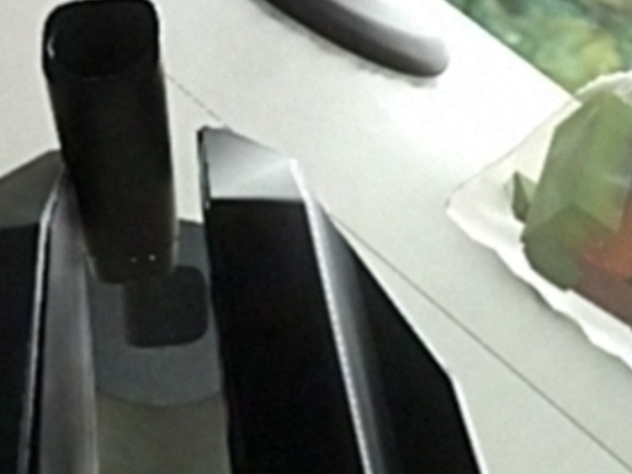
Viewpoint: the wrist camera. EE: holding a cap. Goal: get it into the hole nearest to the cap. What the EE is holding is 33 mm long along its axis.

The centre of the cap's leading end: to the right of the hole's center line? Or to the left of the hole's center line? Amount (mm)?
Left, 2.7 mm
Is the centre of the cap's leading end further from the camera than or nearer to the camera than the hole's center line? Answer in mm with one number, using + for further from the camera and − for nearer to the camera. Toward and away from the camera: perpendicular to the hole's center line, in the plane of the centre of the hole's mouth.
-2.8
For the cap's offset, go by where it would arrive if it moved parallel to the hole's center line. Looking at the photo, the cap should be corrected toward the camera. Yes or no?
No
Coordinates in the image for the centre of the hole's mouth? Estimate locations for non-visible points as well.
(163, 305)
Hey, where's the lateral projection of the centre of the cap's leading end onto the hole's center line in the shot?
(155, 223)
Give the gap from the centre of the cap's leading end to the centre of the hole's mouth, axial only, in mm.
17.2 mm
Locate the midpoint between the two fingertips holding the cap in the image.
(122, 160)
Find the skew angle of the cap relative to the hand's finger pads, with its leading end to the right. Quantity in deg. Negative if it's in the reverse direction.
0
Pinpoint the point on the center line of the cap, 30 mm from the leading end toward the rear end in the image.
(105, 61)
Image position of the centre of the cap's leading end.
(133, 247)
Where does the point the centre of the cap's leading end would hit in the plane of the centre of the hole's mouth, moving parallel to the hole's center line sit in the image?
(143, 328)
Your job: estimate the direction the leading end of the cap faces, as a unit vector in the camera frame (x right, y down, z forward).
[0.09, 0.65, 0.75]
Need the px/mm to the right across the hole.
8.2
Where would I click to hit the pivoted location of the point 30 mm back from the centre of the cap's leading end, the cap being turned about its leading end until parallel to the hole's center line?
(109, 57)
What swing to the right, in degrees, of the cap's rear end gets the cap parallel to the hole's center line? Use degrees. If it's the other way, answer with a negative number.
+1
